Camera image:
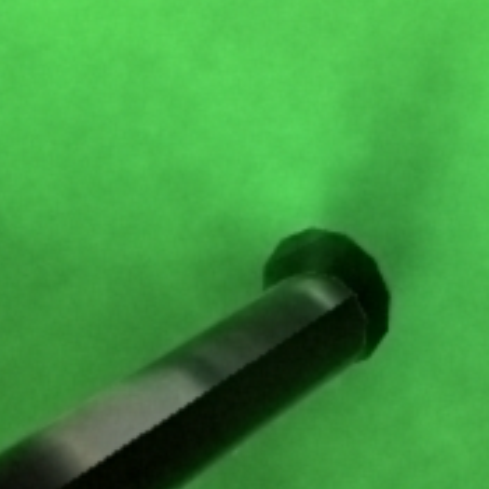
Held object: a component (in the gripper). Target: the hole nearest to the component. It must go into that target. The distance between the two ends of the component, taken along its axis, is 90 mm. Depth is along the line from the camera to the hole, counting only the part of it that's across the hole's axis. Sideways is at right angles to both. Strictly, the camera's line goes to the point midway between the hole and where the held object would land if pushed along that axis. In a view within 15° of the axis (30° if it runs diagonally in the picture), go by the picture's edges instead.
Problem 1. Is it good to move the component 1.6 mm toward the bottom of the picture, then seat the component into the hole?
Not yet. That move goes the wrong way. Swing the component's back end 2 degrees toward the top of the picture and 2 degrees further from the camera, pivoting on its leading end. Shift the component 1.6 mm toward the top of the picture. Then push it straight in.
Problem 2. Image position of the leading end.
(326, 317)
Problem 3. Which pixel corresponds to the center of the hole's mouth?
(325, 298)
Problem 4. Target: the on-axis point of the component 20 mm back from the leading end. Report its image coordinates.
(221, 386)
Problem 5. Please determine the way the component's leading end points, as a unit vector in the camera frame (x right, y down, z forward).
[0.50, -0.16, 0.85]
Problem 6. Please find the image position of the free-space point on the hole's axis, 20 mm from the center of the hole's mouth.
(210, 361)
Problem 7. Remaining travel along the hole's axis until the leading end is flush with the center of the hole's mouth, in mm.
1.2 mm
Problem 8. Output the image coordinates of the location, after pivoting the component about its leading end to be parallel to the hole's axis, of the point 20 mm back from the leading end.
(211, 382)
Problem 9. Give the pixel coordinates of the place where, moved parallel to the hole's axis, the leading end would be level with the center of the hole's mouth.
(332, 313)
